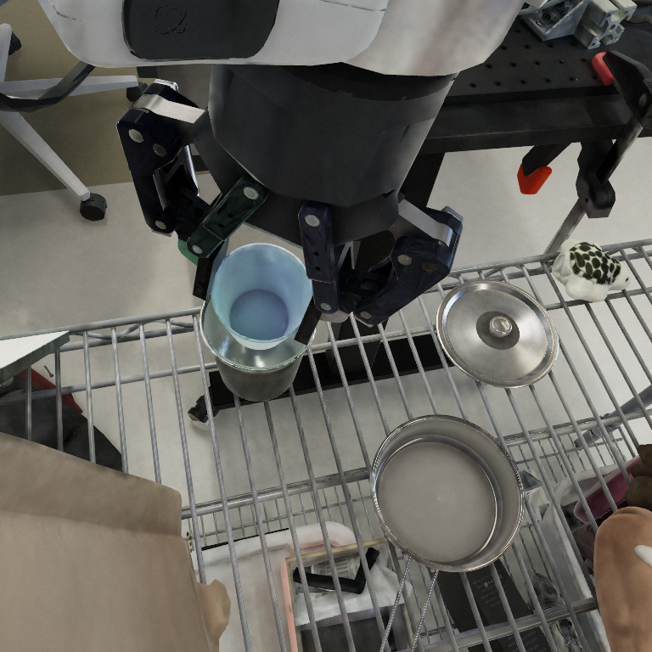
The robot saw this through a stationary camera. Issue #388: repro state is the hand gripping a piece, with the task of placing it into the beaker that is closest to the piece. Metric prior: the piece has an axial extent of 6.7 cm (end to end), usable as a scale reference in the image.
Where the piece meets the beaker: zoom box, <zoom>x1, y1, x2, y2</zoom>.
<zoom>150, 170, 440, 460</zoom>
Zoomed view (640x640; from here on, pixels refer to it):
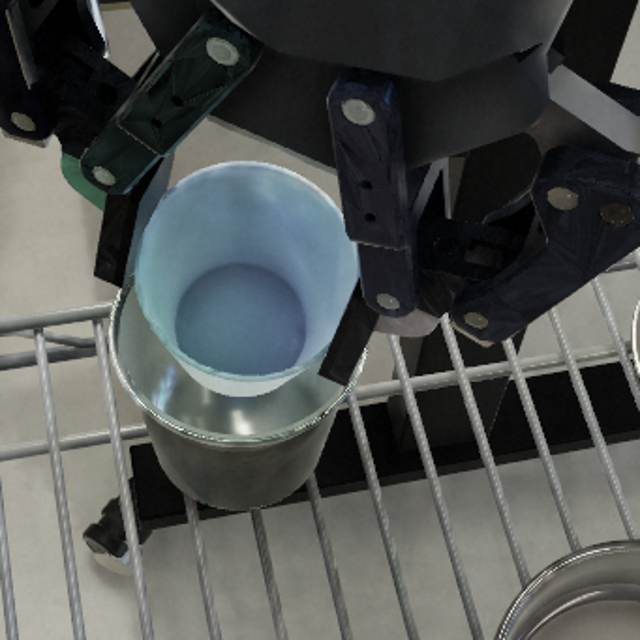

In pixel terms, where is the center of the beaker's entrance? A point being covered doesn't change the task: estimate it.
(240, 327)

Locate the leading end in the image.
(240, 328)

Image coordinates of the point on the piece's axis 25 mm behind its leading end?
(244, 306)

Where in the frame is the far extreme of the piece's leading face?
(242, 259)

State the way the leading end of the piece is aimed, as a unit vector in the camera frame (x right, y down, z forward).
[-0.14, 0.21, 0.97]

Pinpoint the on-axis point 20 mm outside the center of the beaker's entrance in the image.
(240, 289)

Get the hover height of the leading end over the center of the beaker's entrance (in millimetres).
7.6

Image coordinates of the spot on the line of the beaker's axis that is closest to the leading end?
(240, 313)

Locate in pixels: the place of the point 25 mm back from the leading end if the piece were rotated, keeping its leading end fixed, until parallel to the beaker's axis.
(241, 279)

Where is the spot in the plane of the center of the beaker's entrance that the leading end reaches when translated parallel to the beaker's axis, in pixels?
(240, 341)

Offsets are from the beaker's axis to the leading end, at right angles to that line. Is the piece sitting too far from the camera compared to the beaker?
No

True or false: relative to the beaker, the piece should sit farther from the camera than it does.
True

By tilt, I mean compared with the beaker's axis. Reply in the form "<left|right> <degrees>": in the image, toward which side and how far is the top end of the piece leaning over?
right 2

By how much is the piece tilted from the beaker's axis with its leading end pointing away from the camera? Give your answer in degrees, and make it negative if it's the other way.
18

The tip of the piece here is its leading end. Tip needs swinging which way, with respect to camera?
Toward the camera.

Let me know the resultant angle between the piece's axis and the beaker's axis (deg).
18
